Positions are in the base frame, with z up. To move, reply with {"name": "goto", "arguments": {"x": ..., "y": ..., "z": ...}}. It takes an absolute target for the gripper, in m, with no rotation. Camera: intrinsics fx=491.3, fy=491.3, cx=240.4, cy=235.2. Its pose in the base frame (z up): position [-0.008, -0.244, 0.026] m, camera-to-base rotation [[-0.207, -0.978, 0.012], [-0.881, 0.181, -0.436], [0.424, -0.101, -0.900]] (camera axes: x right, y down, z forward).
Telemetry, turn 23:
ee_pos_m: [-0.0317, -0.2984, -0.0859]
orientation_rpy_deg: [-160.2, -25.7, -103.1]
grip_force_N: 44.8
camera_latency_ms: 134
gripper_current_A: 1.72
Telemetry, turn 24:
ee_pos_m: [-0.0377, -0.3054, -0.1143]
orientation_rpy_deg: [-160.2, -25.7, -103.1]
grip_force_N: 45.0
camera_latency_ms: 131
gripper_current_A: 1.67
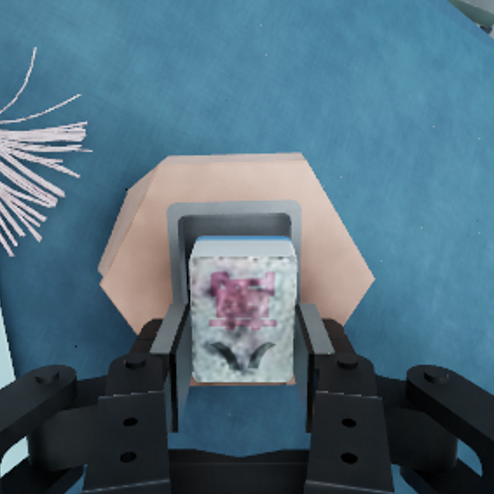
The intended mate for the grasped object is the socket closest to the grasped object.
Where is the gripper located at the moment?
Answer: [-0.0377, -0.3054, -0.1143]

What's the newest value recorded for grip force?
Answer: 45.0 N

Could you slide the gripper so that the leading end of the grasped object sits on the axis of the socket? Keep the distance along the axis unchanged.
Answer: {"name": "goto", "arguments": {"x": -0.0329, "y": -0.3035, "z": -0.1138}}

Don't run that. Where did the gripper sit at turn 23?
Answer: [-0.0317, -0.2984, -0.0859]

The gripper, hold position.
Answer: {"name": "goto", "arguments": {"x": -0.0377, "y": -0.3054, "z": -0.1143}}
